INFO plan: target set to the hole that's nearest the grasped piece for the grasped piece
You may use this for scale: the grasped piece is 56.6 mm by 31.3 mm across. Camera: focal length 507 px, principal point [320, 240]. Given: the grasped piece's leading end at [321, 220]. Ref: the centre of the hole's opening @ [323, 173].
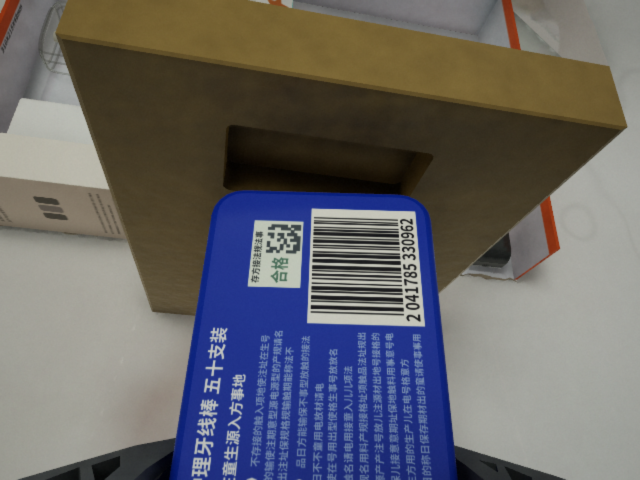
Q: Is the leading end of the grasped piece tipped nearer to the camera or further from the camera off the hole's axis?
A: Further
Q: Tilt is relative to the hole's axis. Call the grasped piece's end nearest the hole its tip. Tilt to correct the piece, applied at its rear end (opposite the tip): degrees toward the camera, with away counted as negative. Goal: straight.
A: -4°
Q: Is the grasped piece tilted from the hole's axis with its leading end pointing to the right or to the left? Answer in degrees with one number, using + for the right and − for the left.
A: -1
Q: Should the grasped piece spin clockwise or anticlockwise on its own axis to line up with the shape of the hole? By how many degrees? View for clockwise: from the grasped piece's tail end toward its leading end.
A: Clockwise, 10°
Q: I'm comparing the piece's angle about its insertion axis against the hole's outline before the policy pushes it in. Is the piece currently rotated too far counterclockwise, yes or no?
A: Yes.
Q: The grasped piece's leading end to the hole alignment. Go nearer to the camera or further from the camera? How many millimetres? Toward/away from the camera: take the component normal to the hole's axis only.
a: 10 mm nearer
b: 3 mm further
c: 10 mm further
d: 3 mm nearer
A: d
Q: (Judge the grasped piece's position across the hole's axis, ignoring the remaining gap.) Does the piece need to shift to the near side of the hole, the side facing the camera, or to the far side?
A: near
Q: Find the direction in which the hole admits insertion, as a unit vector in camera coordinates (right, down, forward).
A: [0.04, -0.89, 0.45]
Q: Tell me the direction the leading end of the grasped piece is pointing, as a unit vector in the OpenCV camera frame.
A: [0.02, -0.86, 0.51]
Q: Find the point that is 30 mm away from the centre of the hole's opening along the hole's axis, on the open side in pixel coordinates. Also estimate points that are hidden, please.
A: [319, 267]
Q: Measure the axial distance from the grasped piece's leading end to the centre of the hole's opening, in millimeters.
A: 14 mm
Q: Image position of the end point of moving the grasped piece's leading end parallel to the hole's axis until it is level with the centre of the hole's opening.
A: [322, 179]
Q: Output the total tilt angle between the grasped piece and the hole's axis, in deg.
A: 4°
